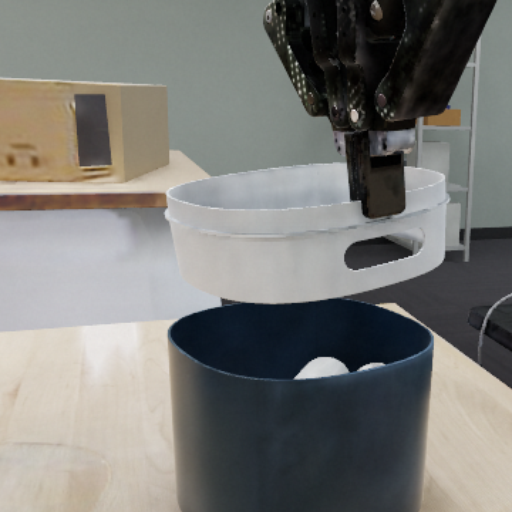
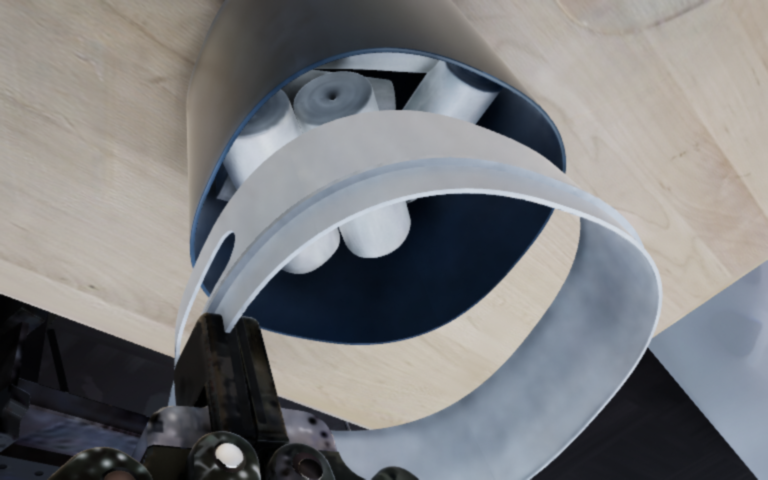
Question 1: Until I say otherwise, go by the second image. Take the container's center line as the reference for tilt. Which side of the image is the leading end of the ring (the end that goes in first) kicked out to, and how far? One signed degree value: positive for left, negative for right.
4.1°
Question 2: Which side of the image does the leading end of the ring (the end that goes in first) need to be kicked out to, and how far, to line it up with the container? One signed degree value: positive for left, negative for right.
-4.1°
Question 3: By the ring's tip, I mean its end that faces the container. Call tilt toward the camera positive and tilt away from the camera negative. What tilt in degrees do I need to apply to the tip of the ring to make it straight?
+3.7°
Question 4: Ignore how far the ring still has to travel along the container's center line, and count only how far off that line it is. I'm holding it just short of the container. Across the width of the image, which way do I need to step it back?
To the right.
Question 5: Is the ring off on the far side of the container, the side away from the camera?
No
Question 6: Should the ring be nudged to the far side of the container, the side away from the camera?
Yes
